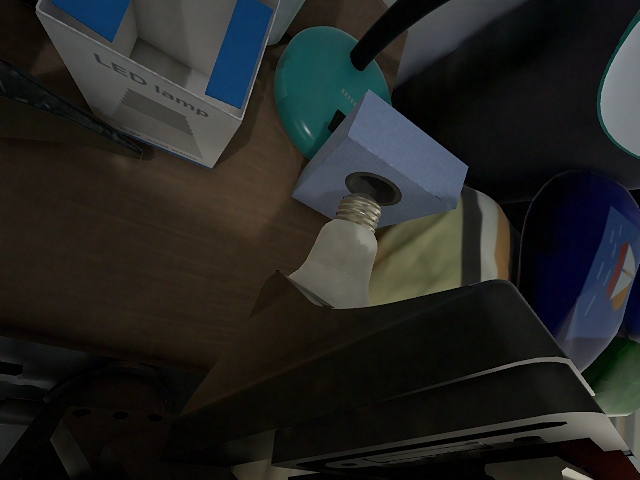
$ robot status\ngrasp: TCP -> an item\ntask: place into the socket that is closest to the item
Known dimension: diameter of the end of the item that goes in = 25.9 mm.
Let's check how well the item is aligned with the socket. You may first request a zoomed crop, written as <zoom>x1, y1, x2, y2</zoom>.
<zoom>240, 110, 450, 320</zoom>
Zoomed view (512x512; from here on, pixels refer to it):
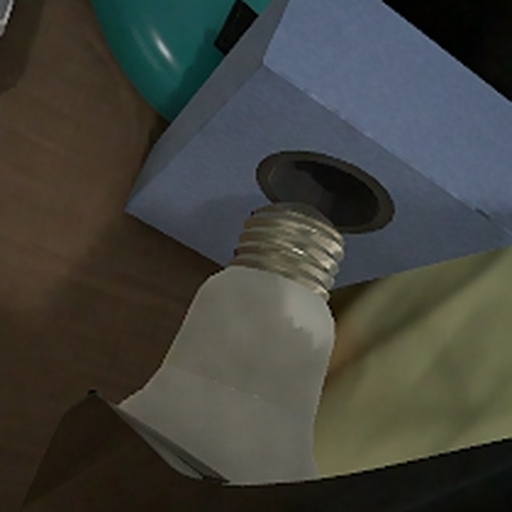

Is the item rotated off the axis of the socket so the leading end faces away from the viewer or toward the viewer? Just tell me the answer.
Toward

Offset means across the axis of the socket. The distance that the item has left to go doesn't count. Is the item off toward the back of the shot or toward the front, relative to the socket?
Toward the front
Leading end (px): x=304, y=209
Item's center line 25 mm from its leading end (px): x=270, y=301
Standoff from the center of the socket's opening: 10 mm
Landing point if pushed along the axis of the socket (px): x=317, y=177
